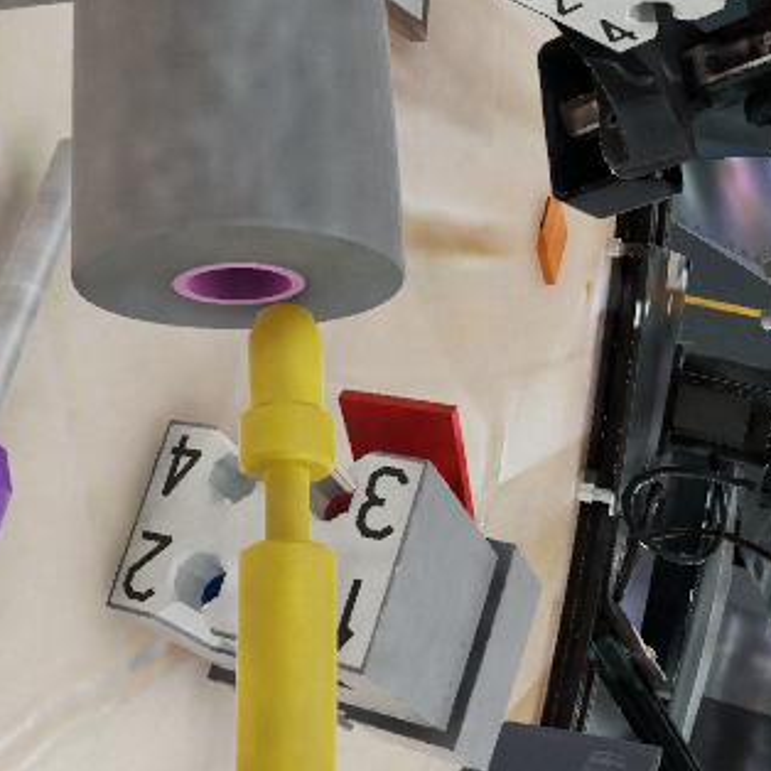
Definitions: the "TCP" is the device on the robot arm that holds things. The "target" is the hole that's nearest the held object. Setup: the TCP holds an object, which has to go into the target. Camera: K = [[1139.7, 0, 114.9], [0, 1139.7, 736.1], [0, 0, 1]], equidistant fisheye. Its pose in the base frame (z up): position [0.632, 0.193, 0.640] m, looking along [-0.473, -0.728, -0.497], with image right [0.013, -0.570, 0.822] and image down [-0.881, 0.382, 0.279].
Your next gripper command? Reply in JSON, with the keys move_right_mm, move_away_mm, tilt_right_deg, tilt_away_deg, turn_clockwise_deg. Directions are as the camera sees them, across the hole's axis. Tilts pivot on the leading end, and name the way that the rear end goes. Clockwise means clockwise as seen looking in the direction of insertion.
{"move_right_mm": -4.6, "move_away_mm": -3.3, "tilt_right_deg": 1, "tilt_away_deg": 9, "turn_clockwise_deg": 0}

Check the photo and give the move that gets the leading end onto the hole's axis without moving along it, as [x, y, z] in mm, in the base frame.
[1.0, 4.8, -2.7]

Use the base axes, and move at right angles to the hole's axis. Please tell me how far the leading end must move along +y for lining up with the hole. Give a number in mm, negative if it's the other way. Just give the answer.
4.8

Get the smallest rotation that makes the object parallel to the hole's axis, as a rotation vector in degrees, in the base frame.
[1, -4, 8]

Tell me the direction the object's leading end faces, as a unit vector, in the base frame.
[0.84, -0.46, -0.30]

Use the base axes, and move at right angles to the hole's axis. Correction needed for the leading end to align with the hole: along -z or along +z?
-z

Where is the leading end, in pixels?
(284, 313)

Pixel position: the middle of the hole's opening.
(238, 284)

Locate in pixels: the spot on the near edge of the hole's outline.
(237, 267)

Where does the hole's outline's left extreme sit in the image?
(185, 285)

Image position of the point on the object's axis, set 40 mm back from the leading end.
(286, 699)

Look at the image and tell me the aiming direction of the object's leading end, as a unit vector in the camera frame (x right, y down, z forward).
[0.03, -1.00, 0.08]

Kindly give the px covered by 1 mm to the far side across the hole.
3.1

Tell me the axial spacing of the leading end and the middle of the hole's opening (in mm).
2.1 mm

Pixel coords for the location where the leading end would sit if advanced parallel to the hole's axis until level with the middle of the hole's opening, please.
(283, 293)

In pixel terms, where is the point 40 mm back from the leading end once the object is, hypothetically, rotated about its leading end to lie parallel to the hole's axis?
(289, 701)

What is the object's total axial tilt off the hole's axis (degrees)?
9.3°

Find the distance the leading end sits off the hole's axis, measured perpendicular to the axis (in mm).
5.6 mm
